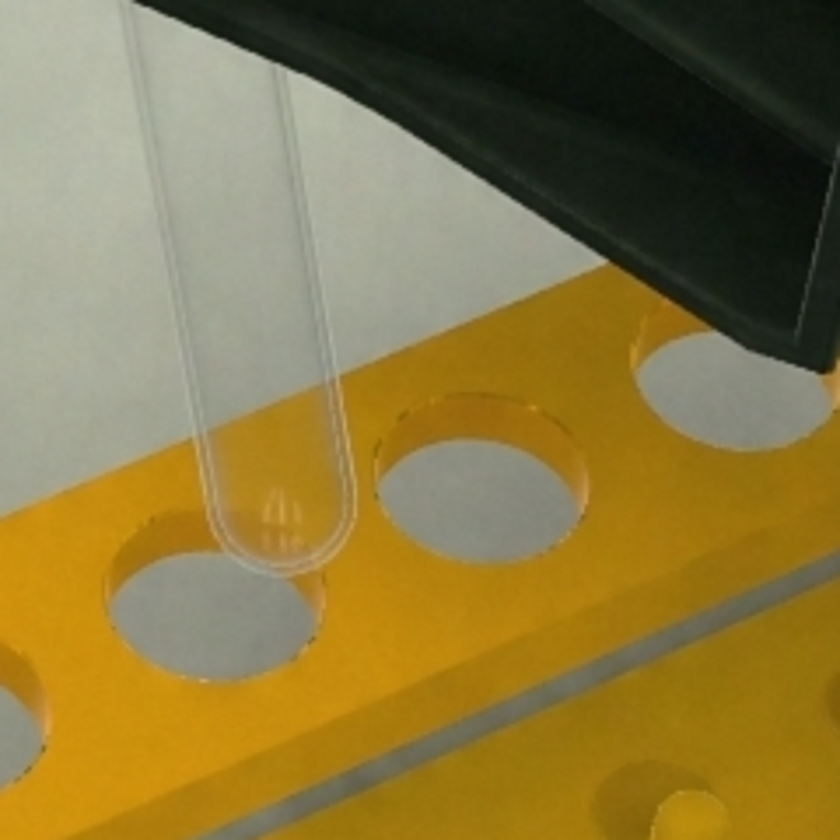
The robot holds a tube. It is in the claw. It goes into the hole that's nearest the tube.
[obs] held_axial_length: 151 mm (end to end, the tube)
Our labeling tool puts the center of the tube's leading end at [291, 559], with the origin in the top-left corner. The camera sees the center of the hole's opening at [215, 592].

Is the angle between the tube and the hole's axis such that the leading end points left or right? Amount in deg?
Right, 12°
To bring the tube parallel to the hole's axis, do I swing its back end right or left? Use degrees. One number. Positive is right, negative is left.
12
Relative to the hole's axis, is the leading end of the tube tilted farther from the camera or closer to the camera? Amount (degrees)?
Closer, 11°
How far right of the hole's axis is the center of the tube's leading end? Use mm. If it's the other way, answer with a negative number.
7
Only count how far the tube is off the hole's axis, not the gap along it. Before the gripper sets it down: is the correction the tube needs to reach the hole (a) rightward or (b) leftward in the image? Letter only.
b
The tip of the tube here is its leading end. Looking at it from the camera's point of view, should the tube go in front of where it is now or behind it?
behind
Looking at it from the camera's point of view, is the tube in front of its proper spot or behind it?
front
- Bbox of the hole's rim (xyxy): [105, 507, 322, 678]
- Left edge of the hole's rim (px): [104, 580]
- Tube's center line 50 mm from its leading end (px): [222, 153]
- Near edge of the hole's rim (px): [205, 678]
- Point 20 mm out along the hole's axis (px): [227, 465]
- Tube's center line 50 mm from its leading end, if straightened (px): [328, 225]
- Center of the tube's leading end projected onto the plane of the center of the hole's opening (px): [285, 620]
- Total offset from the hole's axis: 8 mm
